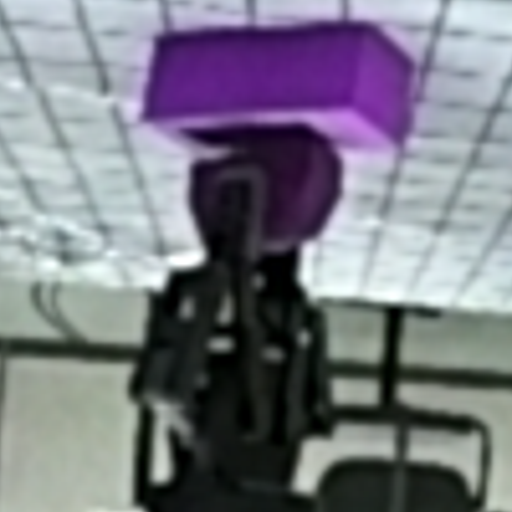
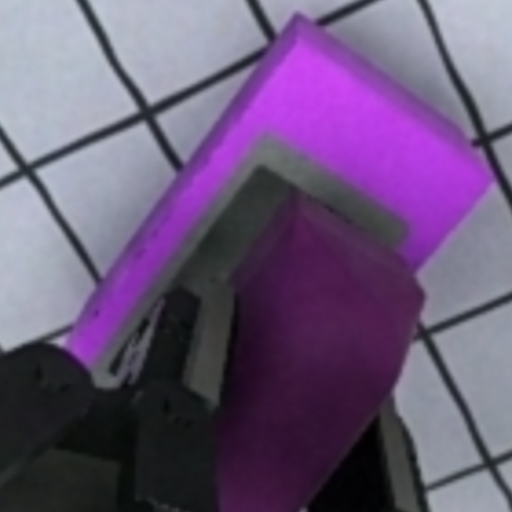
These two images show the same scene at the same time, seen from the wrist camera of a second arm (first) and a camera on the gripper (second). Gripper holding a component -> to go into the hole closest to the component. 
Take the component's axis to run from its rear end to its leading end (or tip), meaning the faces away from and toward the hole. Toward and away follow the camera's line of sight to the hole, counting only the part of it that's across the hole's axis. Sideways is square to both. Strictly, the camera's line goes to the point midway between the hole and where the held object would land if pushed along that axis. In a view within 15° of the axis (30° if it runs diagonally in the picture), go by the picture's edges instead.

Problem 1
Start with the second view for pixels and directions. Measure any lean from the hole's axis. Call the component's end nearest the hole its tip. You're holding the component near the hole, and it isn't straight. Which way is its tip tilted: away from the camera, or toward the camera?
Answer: away

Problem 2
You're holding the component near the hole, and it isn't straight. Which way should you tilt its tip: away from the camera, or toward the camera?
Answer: toward

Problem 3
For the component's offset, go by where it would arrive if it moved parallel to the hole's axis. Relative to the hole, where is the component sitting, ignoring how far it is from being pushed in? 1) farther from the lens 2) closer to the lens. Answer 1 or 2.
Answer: 1

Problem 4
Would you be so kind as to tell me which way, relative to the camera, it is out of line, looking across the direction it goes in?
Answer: Away from the camera

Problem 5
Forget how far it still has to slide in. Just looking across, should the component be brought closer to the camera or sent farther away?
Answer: closer

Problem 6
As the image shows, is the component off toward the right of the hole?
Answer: Yes

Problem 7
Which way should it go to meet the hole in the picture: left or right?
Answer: Left

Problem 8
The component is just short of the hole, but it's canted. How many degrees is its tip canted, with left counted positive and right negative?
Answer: +4°

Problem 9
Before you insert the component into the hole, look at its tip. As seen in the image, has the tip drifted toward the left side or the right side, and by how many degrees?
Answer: The left side, 4 degrees

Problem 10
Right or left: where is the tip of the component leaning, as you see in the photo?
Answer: left
